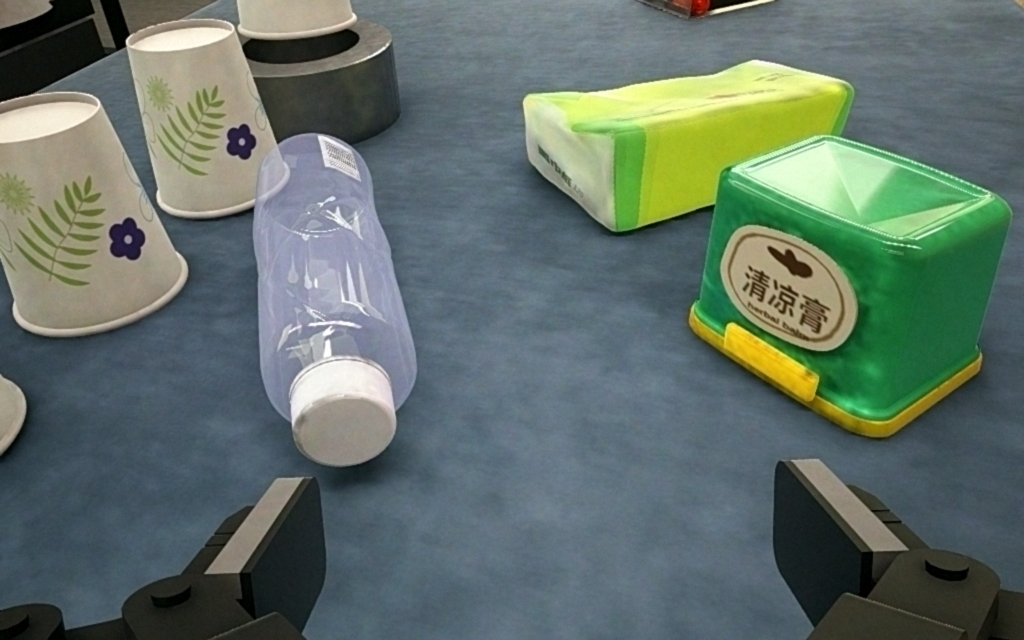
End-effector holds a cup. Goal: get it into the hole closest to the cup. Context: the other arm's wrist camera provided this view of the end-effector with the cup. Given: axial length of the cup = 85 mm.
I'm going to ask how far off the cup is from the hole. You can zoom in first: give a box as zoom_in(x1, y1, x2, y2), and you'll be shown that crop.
zoom_in(170, 0, 400, 230)
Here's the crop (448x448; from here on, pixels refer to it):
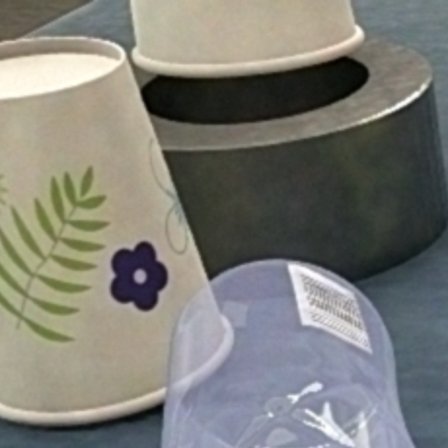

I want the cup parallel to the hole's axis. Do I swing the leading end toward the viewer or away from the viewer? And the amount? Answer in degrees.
Away, 4 degrees

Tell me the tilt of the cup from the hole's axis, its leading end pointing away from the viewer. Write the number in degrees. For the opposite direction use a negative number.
-4

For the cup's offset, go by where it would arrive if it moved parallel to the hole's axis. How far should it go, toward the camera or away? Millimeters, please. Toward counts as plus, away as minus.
+3.9 mm
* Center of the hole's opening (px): (250, 85)
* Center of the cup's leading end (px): (246, 52)
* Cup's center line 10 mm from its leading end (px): (240, 19)
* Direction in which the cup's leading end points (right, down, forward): [0.05, 0.84, 0.54]
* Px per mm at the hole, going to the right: 3.1
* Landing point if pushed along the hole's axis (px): (252, 81)
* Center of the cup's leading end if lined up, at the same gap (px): (244, 55)
